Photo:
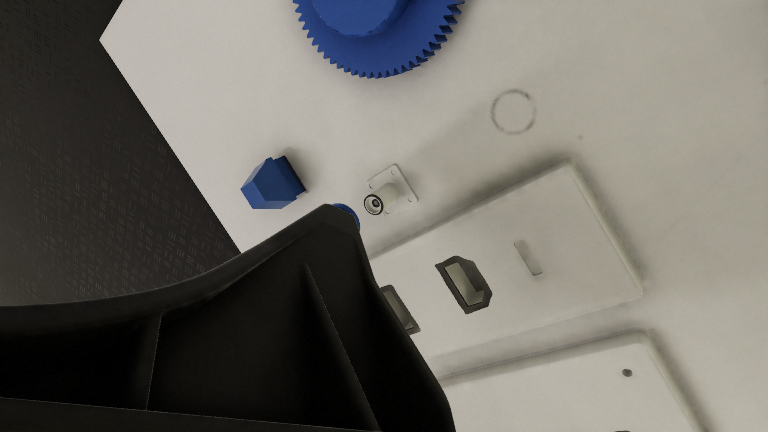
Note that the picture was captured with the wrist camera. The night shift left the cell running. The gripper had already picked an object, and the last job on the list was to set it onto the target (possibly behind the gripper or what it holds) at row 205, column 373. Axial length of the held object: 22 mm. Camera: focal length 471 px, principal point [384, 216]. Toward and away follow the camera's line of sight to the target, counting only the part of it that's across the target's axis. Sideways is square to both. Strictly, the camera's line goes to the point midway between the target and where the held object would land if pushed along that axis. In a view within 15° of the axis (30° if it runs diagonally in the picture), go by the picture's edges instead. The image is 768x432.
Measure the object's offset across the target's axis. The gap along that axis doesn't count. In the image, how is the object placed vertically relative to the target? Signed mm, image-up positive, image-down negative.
+1.5 mm

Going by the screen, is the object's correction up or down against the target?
The correction is down on the screen.

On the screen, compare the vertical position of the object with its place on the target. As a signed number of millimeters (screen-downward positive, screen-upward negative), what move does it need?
+1.5 mm

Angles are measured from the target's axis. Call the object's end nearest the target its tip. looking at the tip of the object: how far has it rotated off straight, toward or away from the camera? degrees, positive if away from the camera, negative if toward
+5°

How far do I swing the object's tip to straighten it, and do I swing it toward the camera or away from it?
5°, toward the camera
